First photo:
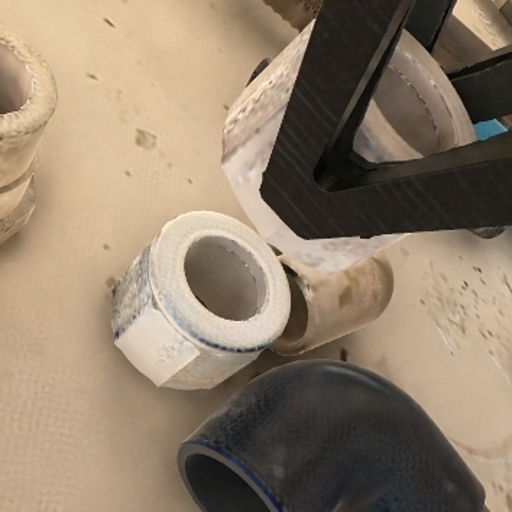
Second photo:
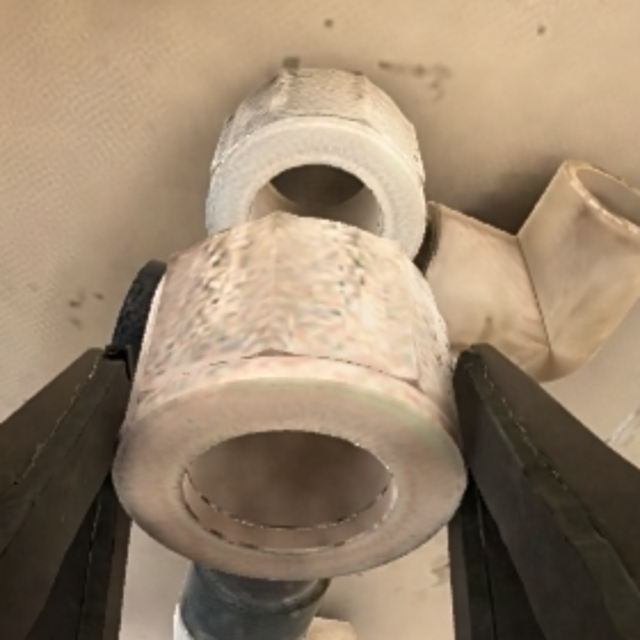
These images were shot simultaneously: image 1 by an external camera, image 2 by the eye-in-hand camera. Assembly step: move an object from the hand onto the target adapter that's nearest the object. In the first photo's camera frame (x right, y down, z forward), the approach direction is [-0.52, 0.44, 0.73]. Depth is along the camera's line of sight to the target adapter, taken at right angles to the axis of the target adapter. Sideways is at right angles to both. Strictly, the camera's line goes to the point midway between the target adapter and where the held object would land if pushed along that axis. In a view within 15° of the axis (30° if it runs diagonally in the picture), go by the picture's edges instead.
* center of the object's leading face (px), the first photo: [301, 183]
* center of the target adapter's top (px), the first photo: [227, 277]
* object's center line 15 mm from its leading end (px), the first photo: [358, 139]
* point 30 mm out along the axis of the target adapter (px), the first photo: [301, 208]
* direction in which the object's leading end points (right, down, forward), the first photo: [-0.60, 0.38, 0.70]
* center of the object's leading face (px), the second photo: [293, 332]
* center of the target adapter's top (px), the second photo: [315, 223]
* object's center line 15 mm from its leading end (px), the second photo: [291, 417]
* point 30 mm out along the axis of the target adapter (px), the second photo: [310, 329]
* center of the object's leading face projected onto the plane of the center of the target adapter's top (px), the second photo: [303, 203]
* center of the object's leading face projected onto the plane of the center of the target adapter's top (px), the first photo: [210, 270]

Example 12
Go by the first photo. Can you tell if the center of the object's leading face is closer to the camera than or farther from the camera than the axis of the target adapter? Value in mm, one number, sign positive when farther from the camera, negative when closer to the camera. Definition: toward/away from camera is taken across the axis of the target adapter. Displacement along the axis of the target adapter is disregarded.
-2.2

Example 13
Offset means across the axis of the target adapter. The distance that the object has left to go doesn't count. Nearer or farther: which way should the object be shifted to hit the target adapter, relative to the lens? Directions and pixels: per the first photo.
Farther

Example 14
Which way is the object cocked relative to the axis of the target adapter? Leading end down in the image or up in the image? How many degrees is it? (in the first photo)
5.6° up

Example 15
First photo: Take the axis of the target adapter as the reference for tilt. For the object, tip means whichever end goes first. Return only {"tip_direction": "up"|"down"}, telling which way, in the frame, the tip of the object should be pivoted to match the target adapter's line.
{"tip_direction": "down"}

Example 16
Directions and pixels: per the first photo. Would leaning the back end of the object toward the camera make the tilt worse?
No

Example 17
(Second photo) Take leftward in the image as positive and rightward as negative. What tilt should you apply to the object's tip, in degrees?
-1.8°

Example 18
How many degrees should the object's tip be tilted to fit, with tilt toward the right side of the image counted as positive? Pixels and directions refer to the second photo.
1.8°

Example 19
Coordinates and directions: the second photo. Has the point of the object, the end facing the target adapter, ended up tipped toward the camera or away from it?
Toward the camera

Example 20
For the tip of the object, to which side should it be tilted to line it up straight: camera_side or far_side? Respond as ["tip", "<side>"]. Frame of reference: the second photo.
["tip", "far_side"]
